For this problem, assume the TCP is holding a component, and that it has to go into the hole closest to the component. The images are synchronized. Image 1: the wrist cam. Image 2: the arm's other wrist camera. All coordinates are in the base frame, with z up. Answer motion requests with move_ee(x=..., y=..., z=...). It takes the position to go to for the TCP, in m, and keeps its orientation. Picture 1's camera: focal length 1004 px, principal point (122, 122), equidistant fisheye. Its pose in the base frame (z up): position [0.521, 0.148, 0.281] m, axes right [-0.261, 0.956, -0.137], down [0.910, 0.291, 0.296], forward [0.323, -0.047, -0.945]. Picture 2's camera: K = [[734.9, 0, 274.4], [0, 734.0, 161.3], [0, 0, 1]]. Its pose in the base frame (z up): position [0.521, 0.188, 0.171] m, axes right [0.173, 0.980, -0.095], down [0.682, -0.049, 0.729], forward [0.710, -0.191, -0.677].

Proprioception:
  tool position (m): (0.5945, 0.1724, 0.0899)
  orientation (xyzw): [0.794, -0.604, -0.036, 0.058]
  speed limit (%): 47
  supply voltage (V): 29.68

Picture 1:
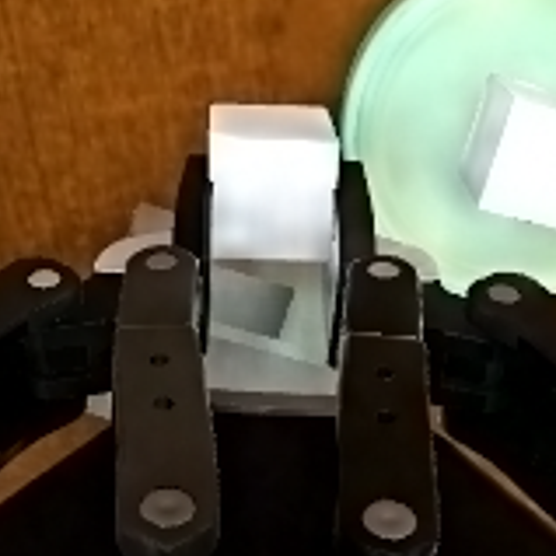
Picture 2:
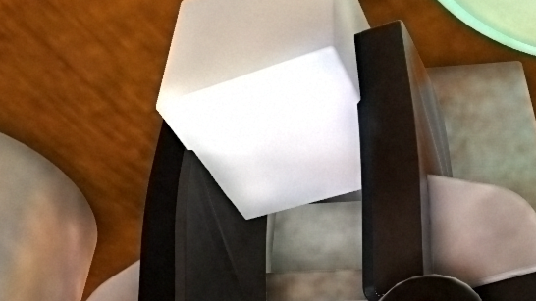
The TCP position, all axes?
(0.5945, 0.1724, 0.0899)
